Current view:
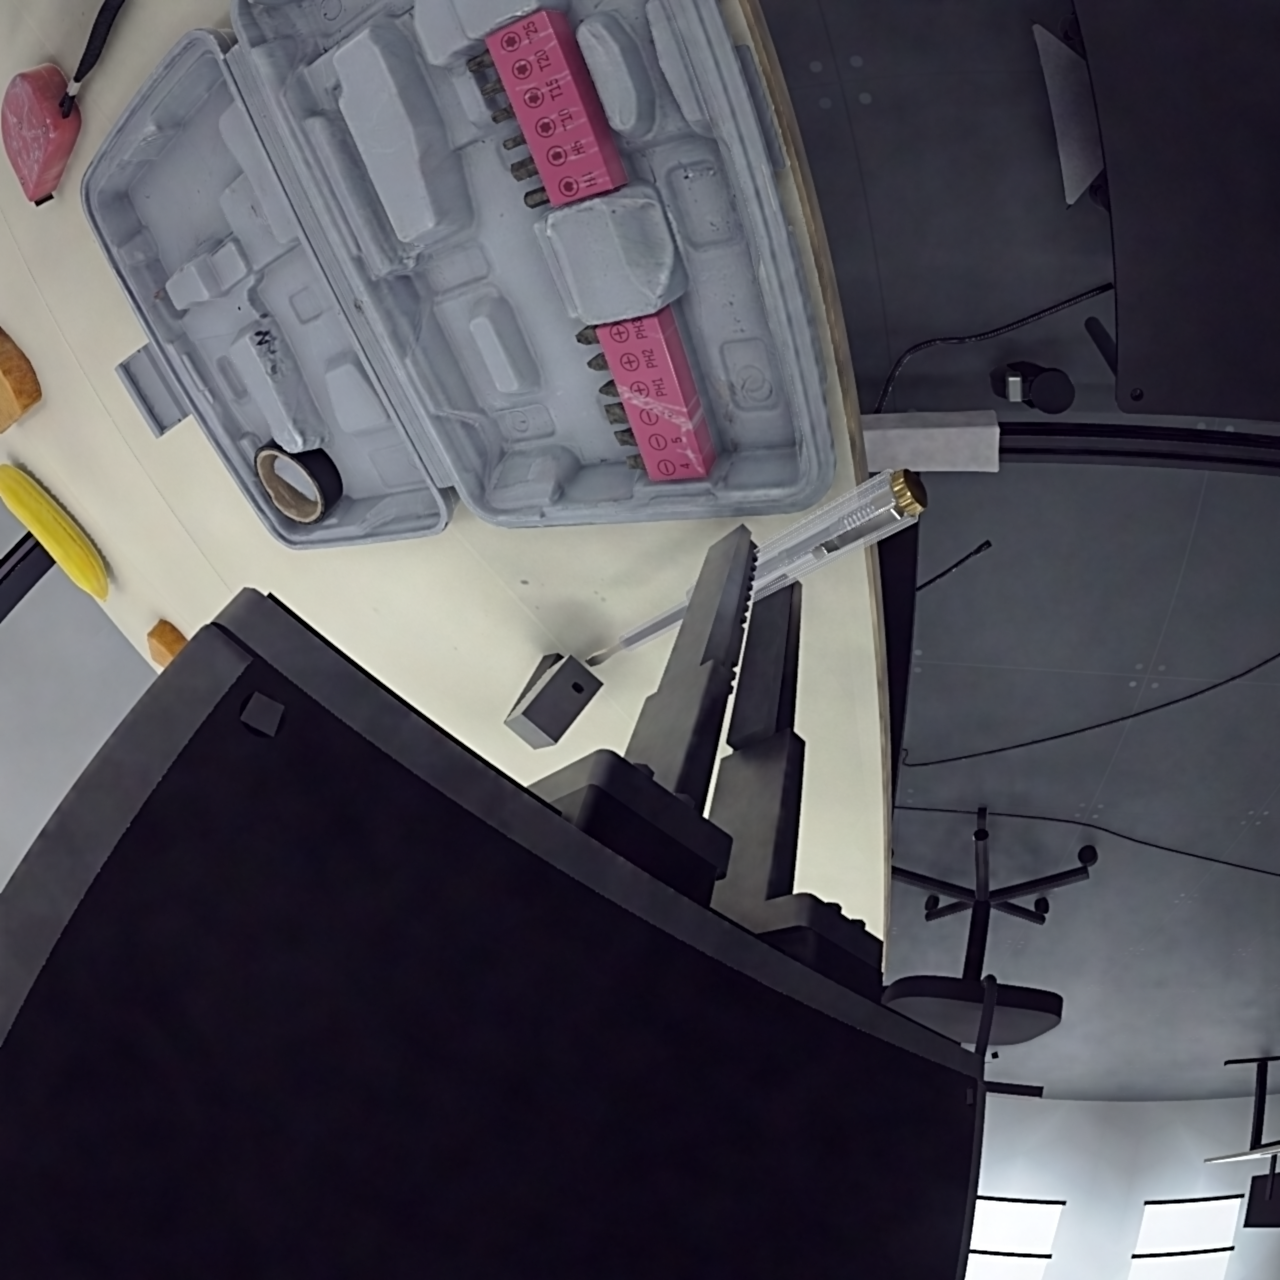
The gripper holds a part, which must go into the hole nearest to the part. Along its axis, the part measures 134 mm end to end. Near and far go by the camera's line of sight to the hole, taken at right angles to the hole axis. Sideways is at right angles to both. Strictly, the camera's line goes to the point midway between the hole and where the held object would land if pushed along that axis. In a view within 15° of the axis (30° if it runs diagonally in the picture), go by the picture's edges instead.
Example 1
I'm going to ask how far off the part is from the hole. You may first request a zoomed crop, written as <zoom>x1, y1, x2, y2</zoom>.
<zoom>540, 630, 640, 730</zoom>
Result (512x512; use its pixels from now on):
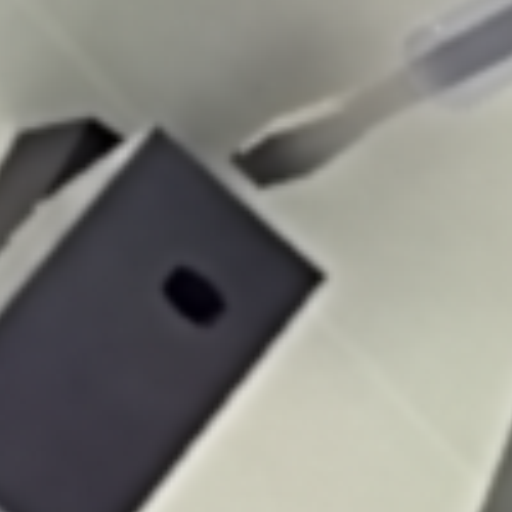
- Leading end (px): (245, 173)
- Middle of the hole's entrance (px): (194, 297)
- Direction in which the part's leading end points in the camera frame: [-0.60, 0.32, 0.74]
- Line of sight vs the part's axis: 38°
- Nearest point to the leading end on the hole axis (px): (255, 266)
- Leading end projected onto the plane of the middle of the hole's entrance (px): (185, 209)

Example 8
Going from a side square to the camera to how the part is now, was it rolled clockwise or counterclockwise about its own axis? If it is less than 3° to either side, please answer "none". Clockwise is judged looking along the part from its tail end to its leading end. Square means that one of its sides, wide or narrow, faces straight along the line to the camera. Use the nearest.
Counterclockwise

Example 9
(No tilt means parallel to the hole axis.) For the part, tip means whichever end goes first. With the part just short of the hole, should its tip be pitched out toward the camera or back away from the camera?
Back away from the camera

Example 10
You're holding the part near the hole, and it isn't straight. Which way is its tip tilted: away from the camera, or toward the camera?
toward
